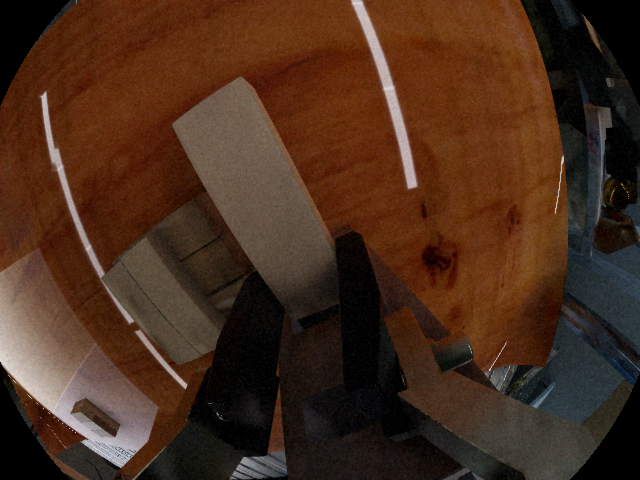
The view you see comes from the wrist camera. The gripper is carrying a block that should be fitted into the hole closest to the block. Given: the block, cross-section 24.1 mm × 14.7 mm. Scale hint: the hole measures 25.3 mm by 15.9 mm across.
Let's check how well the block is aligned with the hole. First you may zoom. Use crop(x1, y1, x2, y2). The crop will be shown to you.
crop(160, 80, 490, 410)
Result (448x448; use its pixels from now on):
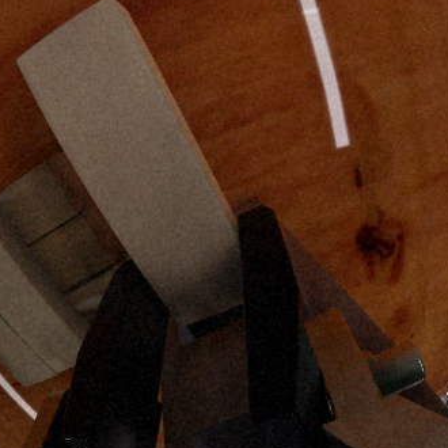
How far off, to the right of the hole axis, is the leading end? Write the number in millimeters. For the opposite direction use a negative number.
3.7
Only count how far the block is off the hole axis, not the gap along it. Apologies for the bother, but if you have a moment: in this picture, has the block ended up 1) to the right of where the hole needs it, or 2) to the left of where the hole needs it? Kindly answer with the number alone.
1
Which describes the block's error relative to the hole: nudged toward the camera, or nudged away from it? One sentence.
It's nudged toward the camera.
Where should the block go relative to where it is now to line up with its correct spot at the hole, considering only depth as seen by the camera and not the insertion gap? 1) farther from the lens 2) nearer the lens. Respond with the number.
1
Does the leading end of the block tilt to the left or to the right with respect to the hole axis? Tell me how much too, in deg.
1° right
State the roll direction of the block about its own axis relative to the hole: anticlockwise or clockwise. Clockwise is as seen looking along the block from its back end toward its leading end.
Clockwise
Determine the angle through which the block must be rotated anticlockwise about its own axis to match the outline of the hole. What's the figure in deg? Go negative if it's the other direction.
8
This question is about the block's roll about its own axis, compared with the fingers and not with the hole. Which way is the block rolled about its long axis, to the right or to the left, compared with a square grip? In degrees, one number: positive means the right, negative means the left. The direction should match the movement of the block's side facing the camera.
0
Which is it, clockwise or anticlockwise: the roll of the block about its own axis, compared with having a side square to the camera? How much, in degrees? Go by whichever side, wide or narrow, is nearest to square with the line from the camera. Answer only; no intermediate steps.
16° clockwise
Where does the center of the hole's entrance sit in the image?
(216, 311)
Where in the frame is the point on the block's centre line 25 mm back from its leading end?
(176, 219)
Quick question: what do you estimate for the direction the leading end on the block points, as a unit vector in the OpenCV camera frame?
[0.43, 0.82, 0.38]
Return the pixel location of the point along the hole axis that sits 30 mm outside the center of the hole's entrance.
(166, 230)
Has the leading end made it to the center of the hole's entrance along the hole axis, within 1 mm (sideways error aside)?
No
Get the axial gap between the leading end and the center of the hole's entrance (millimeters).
8.3
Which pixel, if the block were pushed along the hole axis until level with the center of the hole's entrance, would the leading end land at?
(233, 315)
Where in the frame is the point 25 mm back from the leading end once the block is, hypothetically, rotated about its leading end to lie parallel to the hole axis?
(177, 218)
